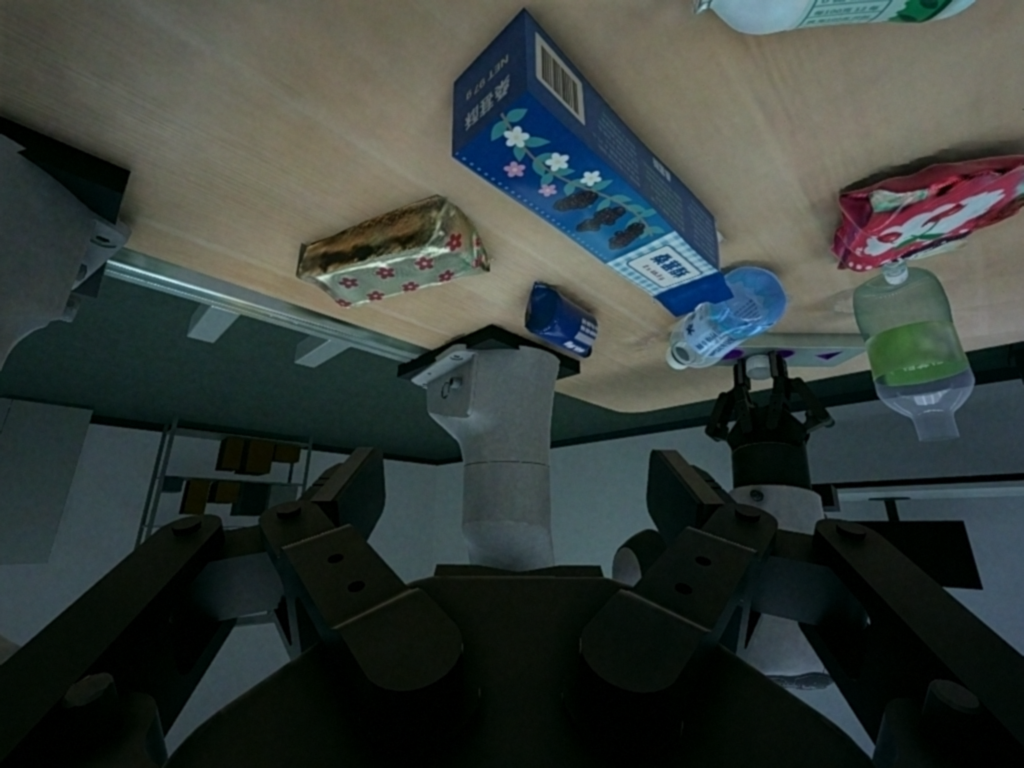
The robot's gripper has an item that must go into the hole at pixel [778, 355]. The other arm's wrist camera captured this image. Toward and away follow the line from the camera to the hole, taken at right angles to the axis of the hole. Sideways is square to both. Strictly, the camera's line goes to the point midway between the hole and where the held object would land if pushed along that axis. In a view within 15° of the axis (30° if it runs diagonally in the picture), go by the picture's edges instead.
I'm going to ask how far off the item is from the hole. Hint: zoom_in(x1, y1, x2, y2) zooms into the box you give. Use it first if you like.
zoom_in(700, 290, 820, 410)
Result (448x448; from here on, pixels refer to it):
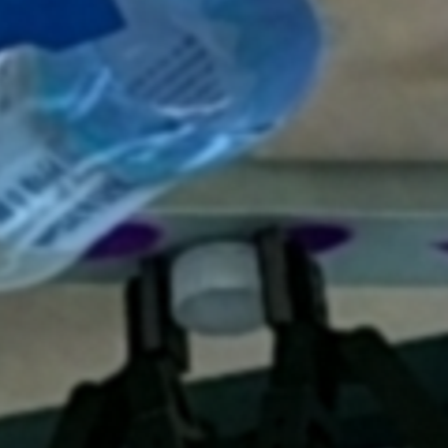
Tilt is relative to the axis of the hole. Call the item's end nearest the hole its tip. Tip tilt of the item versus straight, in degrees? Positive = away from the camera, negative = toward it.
+18°
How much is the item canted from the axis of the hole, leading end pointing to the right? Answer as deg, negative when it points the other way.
5
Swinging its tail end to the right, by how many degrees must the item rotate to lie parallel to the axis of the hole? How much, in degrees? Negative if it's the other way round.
5
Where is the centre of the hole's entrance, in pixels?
(292, 243)
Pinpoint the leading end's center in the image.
(222, 269)
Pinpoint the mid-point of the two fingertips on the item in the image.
(219, 269)
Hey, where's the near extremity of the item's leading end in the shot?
(218, 242)
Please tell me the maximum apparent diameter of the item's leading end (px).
104
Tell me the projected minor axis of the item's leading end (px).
54
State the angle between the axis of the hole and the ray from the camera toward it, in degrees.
71
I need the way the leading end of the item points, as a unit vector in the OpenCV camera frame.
[0.24, -0.83, 0.51]
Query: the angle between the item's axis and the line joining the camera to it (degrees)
54
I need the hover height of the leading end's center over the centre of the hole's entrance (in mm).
8.8
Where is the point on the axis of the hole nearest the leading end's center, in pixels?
(296, 267)
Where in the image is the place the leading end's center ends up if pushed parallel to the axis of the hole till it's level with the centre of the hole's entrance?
(218, 245)
